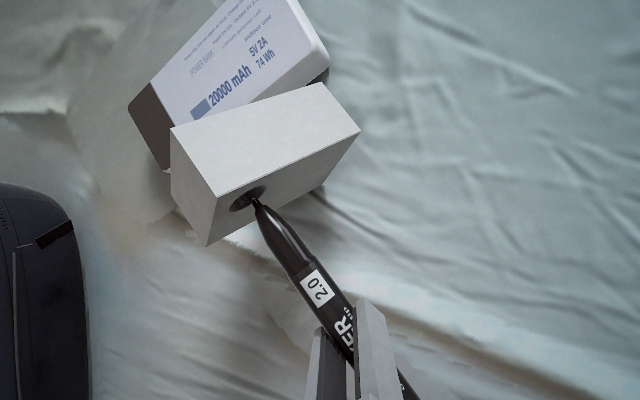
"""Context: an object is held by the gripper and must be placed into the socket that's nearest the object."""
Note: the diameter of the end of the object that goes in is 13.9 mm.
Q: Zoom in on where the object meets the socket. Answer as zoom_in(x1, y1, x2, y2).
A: zoom_in(200, 140, 350, 290)
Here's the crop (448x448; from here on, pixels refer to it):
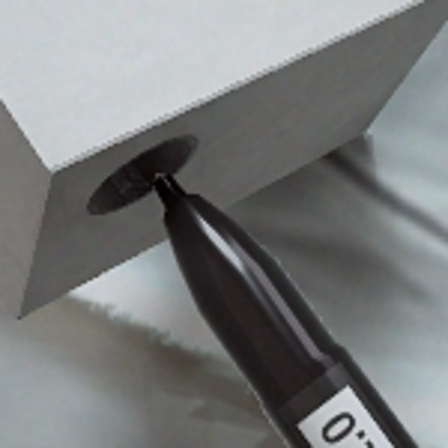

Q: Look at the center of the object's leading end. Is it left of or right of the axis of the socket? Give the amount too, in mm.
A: right, 2 mm

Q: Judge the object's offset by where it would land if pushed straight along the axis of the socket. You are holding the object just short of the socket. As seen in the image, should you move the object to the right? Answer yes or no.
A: No

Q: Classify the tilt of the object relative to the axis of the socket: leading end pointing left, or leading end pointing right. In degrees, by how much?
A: left, 0.7 degrees

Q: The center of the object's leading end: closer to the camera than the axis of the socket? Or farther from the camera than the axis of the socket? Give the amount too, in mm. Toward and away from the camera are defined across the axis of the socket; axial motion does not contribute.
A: 0 mm

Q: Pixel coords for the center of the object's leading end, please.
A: x=156, y=172

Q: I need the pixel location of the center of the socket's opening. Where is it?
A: x=144, y=175

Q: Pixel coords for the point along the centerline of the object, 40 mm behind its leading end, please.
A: x=312, y=389

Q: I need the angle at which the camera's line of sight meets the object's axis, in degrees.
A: 72.8 degrees

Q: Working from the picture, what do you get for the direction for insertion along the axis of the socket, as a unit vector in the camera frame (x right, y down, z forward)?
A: [-0.59, -0.79, 0.18]

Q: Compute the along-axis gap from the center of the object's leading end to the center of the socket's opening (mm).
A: 1 mm

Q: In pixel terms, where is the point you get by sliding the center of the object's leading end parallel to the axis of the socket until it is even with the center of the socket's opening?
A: x=153, y=169
